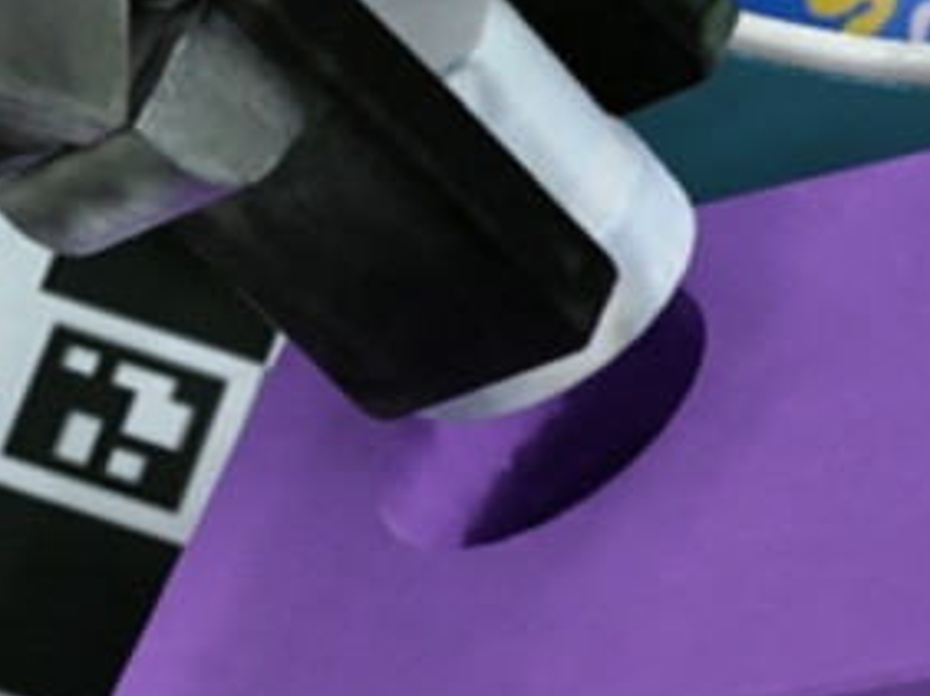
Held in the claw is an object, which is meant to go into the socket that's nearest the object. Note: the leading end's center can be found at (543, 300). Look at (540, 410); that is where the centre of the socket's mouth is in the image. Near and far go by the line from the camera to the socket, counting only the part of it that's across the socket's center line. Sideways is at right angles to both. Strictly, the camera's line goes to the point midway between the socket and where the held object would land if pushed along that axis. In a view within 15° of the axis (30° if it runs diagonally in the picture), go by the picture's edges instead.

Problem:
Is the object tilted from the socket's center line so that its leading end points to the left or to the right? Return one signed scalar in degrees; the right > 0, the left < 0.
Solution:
-1
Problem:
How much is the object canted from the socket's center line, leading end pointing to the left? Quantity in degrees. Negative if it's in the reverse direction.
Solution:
1
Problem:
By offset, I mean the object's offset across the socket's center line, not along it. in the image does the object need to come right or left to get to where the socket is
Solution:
left
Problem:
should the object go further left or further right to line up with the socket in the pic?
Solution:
further left
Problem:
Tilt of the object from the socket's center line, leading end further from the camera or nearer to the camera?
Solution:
Further
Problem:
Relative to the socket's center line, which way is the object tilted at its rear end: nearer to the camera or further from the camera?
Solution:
Nearer
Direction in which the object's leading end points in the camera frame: [0.48, 0.69, 0.53]
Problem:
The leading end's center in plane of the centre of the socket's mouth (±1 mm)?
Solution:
No
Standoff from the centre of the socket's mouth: 0.008 m
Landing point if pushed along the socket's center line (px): (600, 377)
